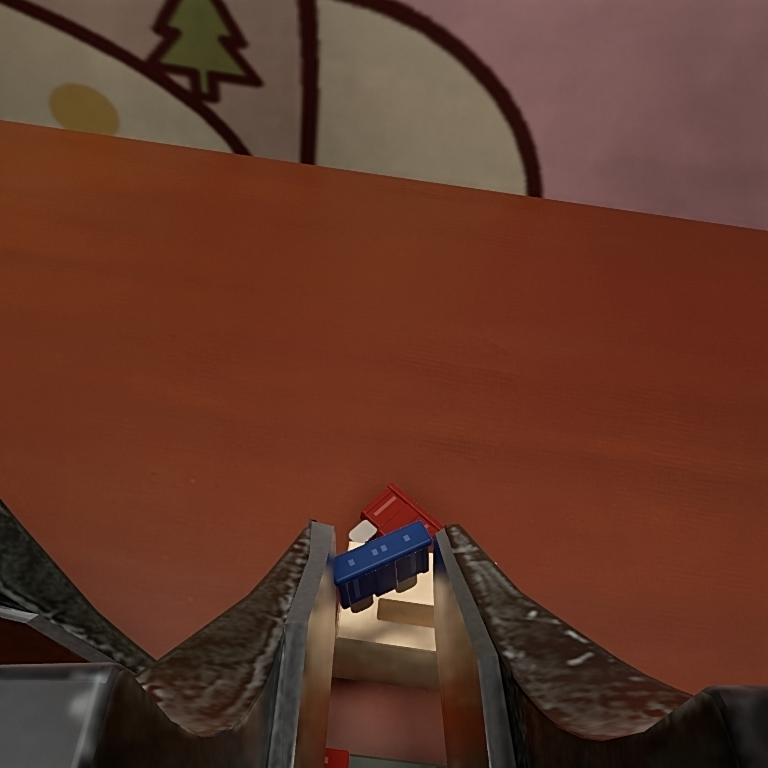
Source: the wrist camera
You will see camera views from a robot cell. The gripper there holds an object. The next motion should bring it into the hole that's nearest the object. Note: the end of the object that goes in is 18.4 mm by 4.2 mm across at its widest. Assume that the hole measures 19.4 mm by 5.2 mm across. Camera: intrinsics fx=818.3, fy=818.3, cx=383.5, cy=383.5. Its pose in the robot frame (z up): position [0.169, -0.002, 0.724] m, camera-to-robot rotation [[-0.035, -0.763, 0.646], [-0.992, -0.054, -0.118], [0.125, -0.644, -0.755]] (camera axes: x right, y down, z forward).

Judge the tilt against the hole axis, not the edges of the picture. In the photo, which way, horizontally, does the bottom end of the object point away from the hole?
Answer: Right

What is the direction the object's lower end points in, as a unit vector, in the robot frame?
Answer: [-0.01, -0.17, -0.98]

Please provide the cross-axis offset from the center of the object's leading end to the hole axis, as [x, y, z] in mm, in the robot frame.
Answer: [4.1, -10.2, 0.0]

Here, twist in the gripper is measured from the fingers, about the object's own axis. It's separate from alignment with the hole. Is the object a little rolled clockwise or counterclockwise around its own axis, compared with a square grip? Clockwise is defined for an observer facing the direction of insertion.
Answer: counterclockwise

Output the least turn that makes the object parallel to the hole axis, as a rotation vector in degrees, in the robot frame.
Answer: [10, 0, 0]

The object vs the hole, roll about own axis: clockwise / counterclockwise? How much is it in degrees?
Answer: 31° counterclockwise

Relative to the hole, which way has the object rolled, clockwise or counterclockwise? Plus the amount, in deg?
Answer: 31° counterclockwise

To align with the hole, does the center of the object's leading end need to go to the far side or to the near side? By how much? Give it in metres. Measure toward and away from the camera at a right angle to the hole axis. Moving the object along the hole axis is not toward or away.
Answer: 0.0073 m to the far side

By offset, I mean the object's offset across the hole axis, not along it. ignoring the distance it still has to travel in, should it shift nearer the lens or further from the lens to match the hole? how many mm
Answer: further from the lens, 7.3 mm

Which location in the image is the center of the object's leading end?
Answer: (384, 599)

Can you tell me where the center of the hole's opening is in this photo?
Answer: (421, 614)

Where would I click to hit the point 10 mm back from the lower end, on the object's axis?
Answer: (382, 575)

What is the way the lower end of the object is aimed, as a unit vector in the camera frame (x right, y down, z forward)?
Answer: [0.05, 0.65, 0.76]

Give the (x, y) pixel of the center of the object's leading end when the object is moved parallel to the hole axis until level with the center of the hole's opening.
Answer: (375, 631)

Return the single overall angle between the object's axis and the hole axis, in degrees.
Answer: 10
